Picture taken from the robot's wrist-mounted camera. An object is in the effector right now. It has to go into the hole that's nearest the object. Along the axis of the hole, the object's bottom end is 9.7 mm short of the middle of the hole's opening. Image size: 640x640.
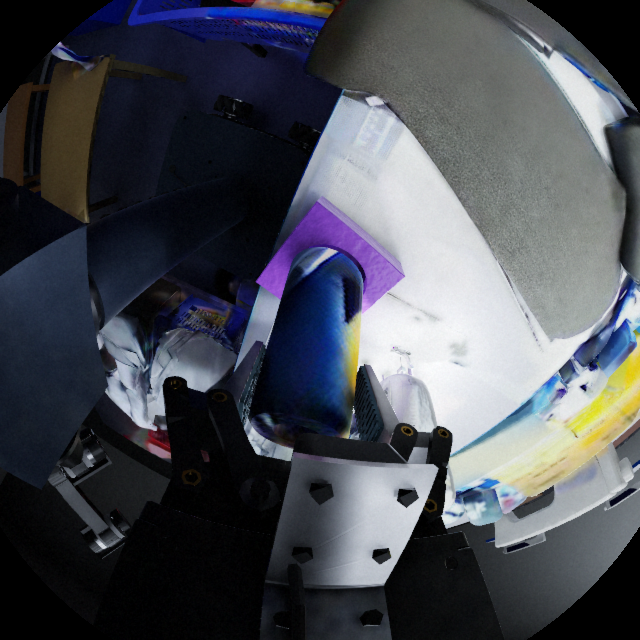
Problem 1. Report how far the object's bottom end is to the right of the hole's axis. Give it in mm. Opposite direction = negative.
-4.3
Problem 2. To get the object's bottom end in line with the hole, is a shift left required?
no
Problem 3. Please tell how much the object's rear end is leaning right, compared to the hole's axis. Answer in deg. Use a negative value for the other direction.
4
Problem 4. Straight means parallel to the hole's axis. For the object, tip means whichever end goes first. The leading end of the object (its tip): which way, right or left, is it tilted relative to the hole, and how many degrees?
Left, 4°
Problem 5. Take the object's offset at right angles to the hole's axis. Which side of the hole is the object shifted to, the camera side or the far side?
The camera side, 3.2 mm.
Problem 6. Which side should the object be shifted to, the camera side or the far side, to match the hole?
The far side, 3.2 mm.
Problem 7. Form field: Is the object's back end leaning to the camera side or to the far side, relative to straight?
The back end leans 4° to the far side.
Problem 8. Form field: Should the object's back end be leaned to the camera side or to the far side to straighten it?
The back end should be leaned 4° to the camera side.
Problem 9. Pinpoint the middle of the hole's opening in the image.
x=331, y=276
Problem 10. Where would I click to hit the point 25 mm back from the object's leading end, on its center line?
x=326, y=289
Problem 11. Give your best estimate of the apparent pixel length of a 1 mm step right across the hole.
0.9
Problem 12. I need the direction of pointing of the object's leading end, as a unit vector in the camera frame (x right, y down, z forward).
[0.08, -0.63, 0.77]
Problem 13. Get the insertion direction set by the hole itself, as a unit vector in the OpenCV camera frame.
[0.14, -0.57, 0.81]
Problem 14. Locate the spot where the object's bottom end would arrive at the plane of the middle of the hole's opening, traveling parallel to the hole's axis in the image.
x=328, y=272
